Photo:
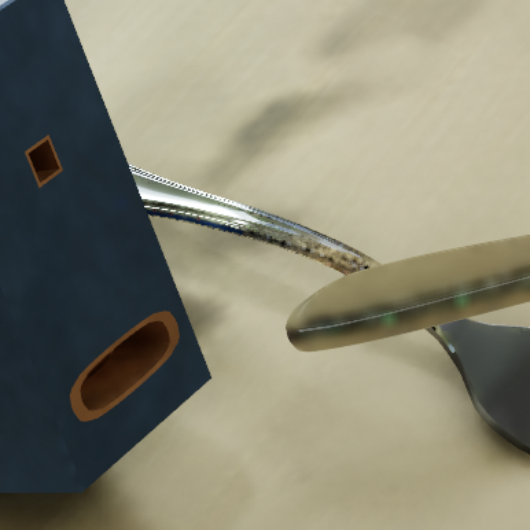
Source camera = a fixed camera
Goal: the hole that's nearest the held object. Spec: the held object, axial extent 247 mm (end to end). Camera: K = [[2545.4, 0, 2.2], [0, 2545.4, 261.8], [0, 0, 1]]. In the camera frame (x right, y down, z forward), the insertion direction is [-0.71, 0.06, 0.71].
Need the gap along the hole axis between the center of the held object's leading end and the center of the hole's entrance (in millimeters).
42.8 mm
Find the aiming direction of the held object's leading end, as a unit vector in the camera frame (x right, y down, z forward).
[-0.73, 0.20, 0.66]
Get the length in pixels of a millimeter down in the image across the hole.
5.8
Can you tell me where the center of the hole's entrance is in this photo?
(125, 365)
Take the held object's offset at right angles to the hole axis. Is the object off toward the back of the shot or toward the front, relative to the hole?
Toward the front
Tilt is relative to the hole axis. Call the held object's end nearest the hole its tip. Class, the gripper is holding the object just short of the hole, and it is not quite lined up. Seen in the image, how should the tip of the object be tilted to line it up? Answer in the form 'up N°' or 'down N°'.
up 8°
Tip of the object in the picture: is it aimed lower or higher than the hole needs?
lower
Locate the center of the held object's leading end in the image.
(298, 319)
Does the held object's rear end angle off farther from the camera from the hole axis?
Yes
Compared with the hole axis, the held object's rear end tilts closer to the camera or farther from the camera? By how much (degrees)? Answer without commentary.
Farther, 3 deg
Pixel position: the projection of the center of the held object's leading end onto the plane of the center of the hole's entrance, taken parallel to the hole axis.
(100, 331)
